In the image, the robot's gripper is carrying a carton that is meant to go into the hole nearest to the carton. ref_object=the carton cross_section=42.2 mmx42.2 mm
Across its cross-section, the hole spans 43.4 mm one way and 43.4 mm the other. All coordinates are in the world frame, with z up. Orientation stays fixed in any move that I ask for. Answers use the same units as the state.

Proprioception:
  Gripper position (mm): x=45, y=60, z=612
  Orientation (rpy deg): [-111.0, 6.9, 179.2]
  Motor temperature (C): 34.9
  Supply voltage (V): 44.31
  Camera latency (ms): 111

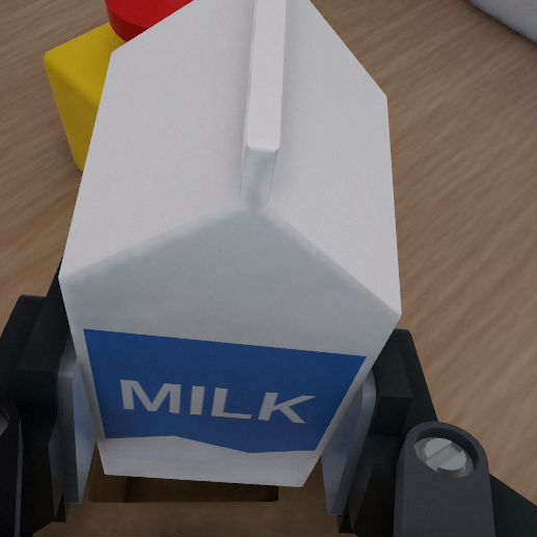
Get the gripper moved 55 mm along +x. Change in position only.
x=55, y=0, z=0
